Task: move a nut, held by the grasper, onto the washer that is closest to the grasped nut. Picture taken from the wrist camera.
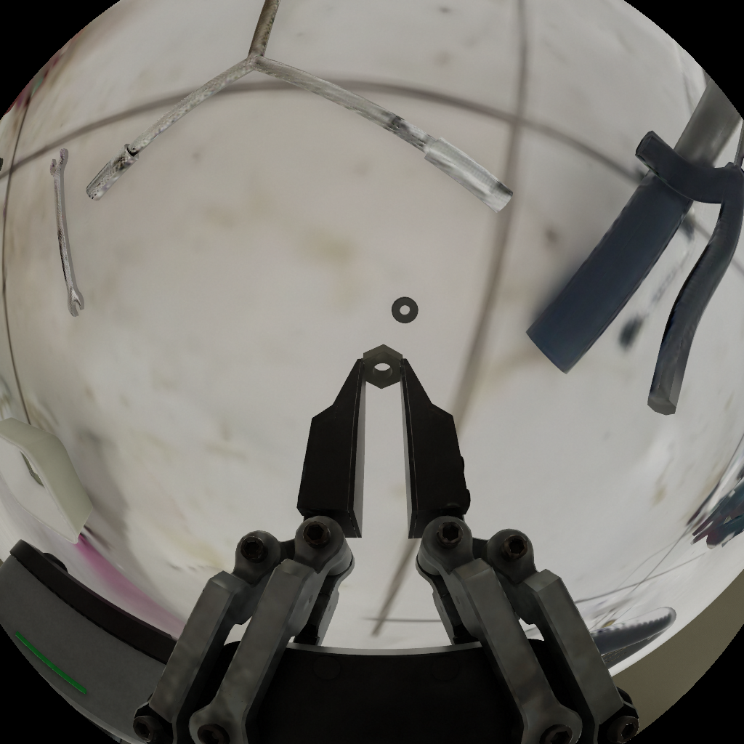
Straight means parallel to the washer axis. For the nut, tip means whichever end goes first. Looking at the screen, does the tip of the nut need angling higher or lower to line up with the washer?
Lower
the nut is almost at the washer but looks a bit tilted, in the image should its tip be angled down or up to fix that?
its tip should be angled down.
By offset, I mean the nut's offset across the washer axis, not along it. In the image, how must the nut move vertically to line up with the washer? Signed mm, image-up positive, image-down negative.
+13 mm
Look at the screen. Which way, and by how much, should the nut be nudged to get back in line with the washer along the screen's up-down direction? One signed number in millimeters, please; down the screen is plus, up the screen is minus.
-13 mm
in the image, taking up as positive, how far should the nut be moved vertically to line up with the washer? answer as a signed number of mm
+13 mm
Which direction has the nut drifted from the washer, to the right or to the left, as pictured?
It has drifted to the left.
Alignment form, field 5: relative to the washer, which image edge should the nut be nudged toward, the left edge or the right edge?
Right edge
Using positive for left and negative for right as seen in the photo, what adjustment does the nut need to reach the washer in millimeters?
-11 mm
